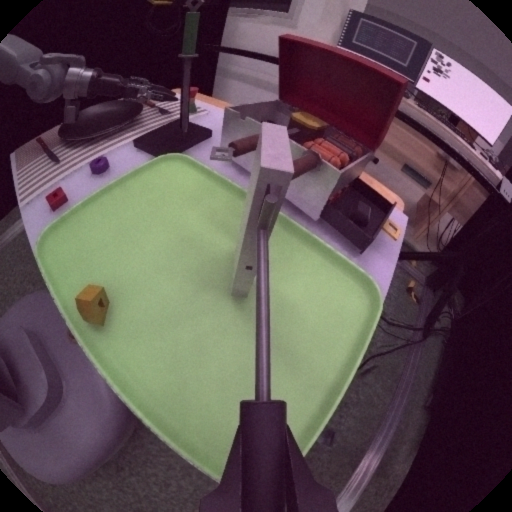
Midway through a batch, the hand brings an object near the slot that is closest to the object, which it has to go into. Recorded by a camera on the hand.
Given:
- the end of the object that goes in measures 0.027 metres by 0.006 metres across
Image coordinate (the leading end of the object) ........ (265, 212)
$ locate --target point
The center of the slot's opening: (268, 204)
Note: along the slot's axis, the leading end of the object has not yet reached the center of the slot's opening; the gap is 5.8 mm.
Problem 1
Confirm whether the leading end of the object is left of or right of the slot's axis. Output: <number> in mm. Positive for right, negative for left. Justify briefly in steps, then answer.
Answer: Leading end at (265, 212), slot at (268, 204)
Gap along the axis ≈ 5.8 mm
Pushed straight in, it lands at (266, 204)
Its miss has a component of 2.8 px left
Scale that way ≈ 1.84 px/mm
Offset = 2.8 / 1.84 = 1.5 mm
Final answer: -1.5
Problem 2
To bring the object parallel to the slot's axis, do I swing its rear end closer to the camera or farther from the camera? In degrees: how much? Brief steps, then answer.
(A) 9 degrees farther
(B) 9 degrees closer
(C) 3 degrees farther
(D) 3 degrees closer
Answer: If it were straight, the object would be seen about 44° from end-on
It's seen about 47° from end-on
Its rear end leans 47 - 44 = 3° farther from the camera, so its leading end points closer to the camera
Final answer: D
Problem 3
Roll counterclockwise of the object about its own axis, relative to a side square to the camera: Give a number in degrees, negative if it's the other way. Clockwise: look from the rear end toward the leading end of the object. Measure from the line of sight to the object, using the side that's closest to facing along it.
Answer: -12
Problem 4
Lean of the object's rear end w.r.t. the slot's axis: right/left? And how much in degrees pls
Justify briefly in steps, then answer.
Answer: Leading end at (265, 212)
50 mm back along its center line: (267, 303)
If it were straight, that would be at (264, 301)
The difference has a component of 3.4 px right
At about 2.46 px/mm, that's 3.4 / 2.46 = 1.4 mm
Its rear end leans asin(1.4 / 50) = 2° that way, so its leading end points left
Final answer: 2 degrees right
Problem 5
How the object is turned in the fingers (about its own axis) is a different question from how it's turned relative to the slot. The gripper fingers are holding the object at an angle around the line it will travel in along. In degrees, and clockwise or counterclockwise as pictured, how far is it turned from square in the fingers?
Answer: 6 degrees, clockwise
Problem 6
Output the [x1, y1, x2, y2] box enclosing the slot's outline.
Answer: [258, 183, 281, 222]
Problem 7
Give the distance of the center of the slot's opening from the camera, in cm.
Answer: 12.6 cm
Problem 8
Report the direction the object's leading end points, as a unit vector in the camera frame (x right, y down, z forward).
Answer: [0.01, -0.85, 0.53]
